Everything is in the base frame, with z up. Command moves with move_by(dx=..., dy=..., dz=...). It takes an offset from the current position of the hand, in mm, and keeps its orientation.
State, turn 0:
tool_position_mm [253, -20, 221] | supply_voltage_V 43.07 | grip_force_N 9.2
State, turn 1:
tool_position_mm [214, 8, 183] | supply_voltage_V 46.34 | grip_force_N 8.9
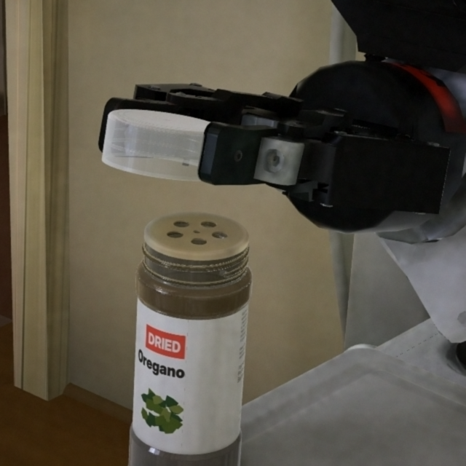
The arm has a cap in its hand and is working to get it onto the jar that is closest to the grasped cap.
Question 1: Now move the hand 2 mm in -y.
move_by(dx=0, dy=-2, dz=0)
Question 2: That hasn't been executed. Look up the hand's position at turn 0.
[253, -20, 221]
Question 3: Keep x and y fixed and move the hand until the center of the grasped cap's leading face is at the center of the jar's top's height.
move_by(dx=0, dy=0, dz=-22)
